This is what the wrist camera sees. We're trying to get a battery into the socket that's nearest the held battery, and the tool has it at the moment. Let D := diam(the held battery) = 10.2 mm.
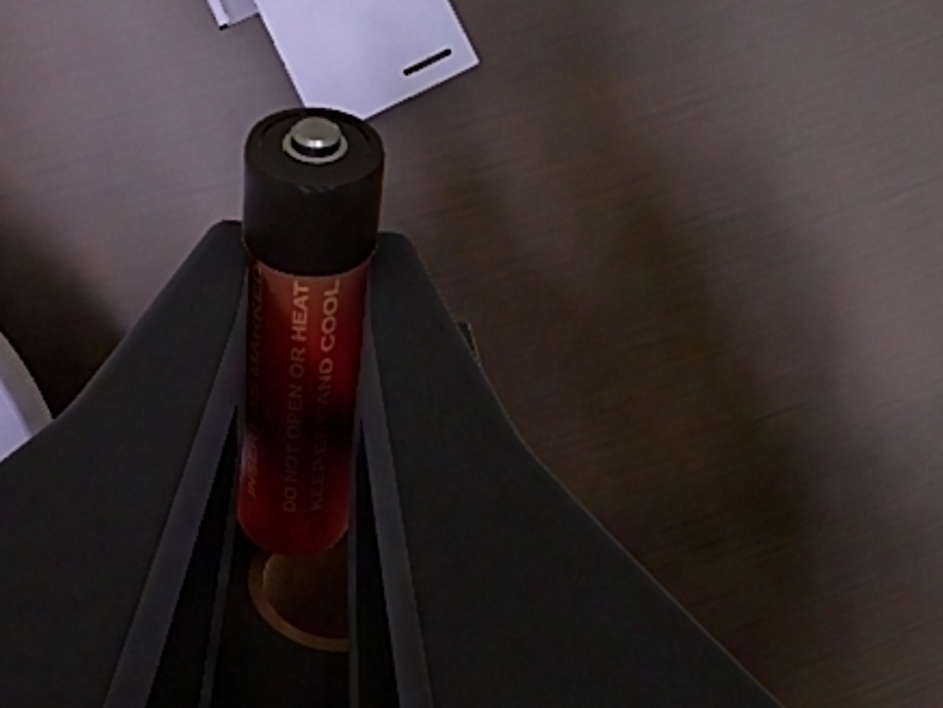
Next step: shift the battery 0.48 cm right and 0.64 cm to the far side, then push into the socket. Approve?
Not yet. That move goes the wrong way. Tilt the battery's back end 6° right, pivoting on its leading end. Move the battery 0.48 cm right and 0.64 cm to the near side. Then push it straight in.
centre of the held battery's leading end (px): x=293, y=517
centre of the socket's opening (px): x=332, y=585
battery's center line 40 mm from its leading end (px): x=313, y=178
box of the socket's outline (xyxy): [262, 533, 400, 639]
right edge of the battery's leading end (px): x=349, y=526
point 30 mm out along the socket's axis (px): x=394, y=350
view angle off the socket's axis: 38°
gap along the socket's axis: 0.06 cm
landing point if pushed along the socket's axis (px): x=292, y=521
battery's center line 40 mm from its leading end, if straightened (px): x=368, y=177
